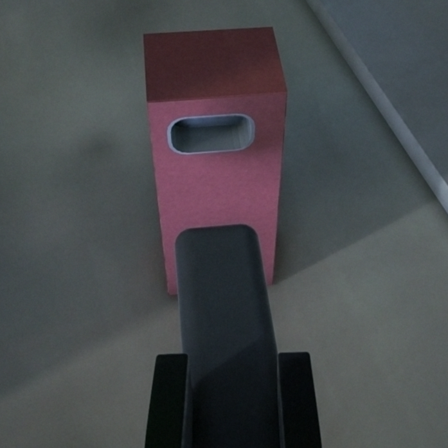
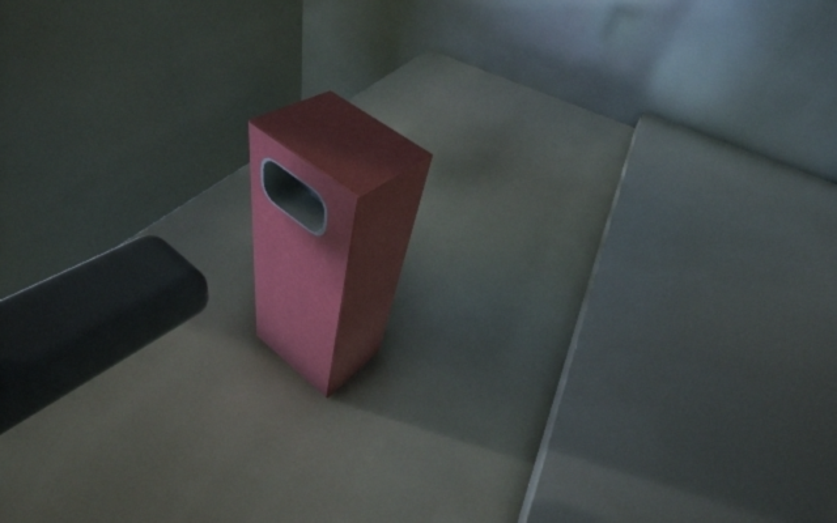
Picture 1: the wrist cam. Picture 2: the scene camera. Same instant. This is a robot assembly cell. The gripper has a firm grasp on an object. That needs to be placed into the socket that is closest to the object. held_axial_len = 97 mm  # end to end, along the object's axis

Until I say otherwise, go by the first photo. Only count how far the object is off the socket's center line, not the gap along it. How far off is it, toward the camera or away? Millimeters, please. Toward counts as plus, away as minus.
-7 mm
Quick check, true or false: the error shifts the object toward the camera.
False
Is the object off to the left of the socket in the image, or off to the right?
It's off to the left.
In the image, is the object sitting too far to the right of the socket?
No
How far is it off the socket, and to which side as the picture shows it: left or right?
2 mm to the left
